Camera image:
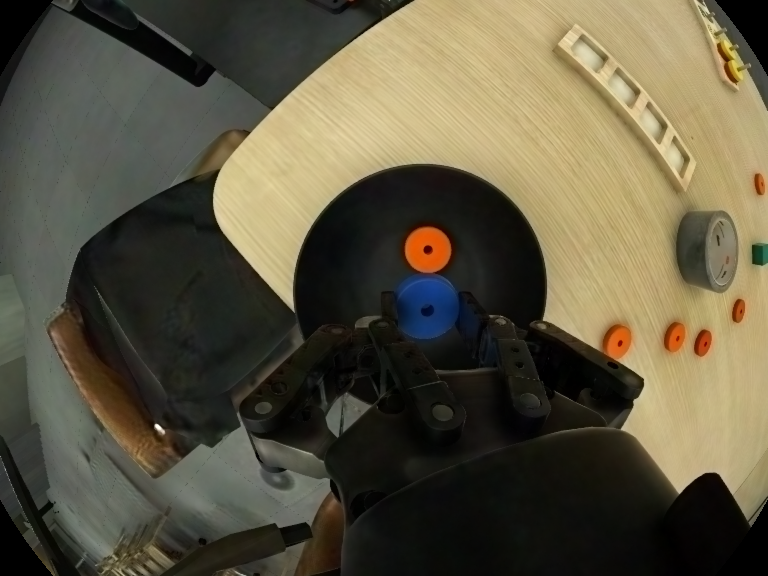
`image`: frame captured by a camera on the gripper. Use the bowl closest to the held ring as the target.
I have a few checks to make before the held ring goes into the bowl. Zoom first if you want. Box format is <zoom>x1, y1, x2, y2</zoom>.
<zoom>210, 30, 630, 450</zoom>
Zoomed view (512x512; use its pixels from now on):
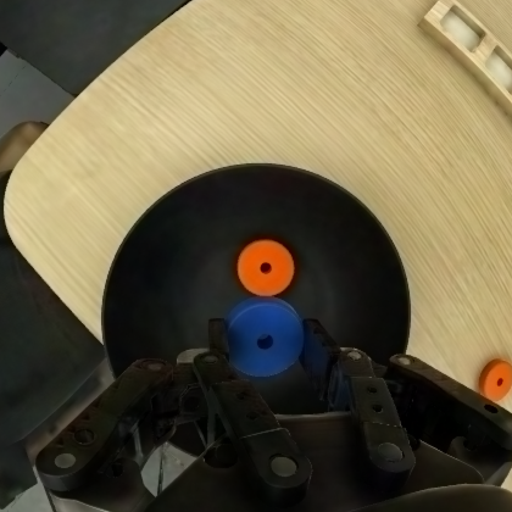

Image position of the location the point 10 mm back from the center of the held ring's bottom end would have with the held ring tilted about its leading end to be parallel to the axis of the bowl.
(263, 337)

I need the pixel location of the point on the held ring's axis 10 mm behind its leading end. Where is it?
(265, 341)

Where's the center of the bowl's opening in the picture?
(260, 328)

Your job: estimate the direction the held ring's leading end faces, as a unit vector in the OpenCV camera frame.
[-0.04, -0.37, 0.93]

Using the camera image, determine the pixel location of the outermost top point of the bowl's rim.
(261, 165)

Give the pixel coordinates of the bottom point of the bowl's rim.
(254, 466)

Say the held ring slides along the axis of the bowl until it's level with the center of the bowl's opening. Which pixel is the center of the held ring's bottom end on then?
(259, 325)

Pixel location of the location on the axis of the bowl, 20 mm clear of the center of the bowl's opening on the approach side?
(263, 337)

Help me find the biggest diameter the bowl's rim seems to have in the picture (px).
305 px

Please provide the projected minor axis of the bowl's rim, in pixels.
296 px

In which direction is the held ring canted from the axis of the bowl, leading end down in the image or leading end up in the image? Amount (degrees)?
up, 12.2°

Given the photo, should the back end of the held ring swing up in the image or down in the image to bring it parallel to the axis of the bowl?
up

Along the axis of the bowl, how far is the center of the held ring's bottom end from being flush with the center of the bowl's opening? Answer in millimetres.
Can't tell exactly when looking along the axis: probably 7 to 27 mm. A look from the side would settle it.

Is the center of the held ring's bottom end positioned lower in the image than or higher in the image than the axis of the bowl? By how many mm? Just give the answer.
higher, 1.5 mm

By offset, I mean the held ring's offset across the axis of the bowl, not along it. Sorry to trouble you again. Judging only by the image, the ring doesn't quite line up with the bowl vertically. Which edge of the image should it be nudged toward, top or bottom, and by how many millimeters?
Bottom, 1.5 mm
